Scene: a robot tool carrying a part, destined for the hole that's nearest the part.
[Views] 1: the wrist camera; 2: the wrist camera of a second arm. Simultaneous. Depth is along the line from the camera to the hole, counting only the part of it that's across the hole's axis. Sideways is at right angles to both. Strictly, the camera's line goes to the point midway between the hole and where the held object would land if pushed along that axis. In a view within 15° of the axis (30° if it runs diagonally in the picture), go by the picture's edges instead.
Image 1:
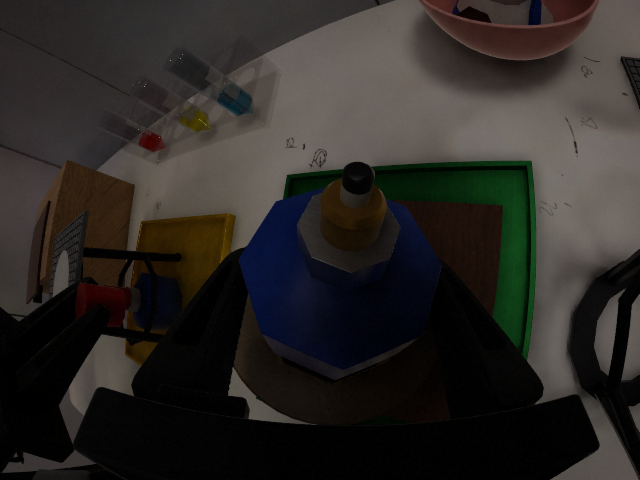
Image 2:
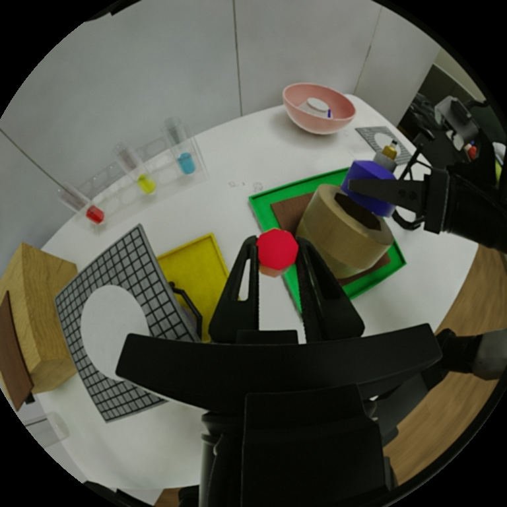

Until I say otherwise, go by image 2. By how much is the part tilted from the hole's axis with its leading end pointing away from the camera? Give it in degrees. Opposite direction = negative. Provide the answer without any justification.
-1.9
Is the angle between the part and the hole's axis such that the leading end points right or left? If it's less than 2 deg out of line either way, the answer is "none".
right
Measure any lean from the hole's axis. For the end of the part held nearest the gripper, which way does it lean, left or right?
left
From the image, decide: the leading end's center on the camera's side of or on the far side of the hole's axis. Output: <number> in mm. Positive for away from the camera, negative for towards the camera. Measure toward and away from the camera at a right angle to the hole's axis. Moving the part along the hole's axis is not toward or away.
0.3
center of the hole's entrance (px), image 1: (334, 308)
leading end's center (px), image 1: (336, 298)
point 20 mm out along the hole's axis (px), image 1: (336, 296)
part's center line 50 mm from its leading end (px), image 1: (347, 236)
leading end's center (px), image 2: (364, 200)
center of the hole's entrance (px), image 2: (358, 210)
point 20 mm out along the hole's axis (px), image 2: (367, 197)
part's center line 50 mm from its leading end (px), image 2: (385, 162)
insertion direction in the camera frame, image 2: [-0.29, 0.67, 0.69]
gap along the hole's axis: 14.7 mm
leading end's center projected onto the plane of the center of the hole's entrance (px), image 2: (358, 210)
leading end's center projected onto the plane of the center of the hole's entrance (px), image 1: (334, 307)
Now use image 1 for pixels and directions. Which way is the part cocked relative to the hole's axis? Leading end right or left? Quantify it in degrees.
left, 1.1 deg
